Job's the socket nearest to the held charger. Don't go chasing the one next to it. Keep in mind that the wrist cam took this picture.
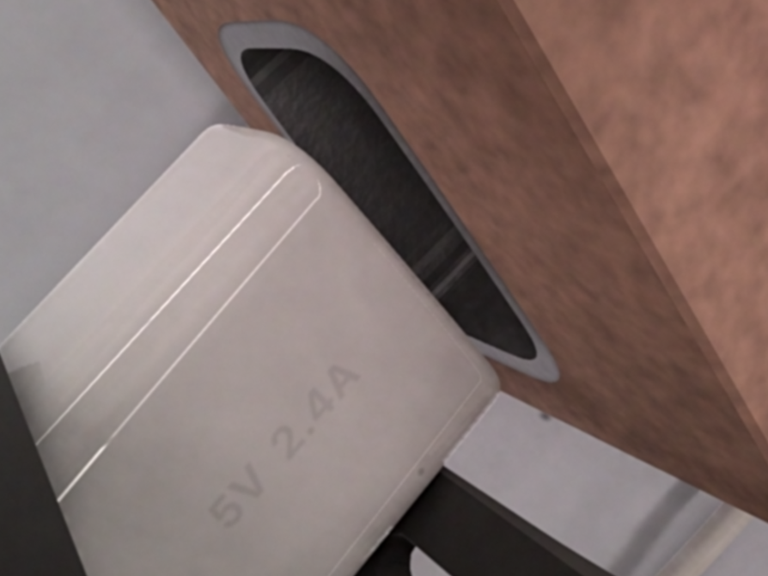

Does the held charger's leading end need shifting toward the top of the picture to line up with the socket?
yes

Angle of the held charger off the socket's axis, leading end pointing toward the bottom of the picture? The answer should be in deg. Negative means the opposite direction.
-4

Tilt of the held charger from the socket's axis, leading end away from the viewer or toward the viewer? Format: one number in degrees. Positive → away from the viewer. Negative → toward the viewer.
-1

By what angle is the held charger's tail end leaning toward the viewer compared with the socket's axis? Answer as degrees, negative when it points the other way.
-1

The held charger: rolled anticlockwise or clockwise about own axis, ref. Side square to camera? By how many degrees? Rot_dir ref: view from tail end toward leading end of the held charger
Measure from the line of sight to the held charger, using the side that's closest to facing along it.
clockwise, 30°

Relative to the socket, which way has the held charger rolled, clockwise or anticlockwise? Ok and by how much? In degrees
clockwise, 1°
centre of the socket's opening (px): (388, 209)
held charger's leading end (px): (363, 256)
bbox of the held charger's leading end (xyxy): [220, 117, 506, 384]
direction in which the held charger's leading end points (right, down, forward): [0.65, -0.74, 0.20]
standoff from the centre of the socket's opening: 0.6 cm
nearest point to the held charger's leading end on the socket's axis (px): (354, 243)
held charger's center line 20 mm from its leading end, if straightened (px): (251, 367)
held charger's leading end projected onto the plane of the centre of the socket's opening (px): (397, 222)
